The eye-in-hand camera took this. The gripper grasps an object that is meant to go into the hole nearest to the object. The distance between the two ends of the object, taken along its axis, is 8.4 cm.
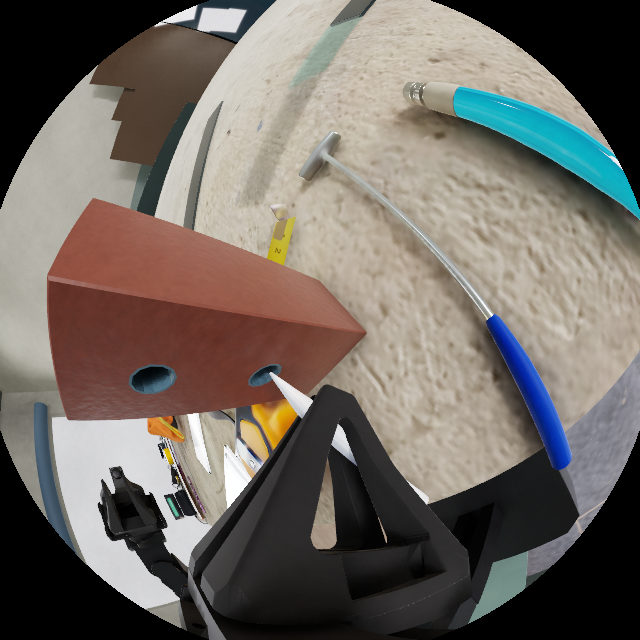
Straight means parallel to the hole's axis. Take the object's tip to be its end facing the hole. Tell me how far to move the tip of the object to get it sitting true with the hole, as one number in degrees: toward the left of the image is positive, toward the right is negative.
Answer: -14°

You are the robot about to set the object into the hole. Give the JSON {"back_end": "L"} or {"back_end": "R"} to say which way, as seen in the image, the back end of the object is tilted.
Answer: {"back_end": "R"}

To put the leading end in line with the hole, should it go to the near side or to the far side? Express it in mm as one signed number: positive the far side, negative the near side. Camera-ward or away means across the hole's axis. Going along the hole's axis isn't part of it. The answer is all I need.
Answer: 2.8

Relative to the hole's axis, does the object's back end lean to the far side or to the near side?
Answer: Far side

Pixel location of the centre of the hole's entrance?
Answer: (265, 375)

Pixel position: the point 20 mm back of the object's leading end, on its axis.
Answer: (309, 411)

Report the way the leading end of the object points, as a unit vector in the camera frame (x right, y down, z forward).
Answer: [-0.72, -0.68, 0.15]

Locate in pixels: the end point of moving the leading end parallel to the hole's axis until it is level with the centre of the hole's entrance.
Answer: (268, 370)
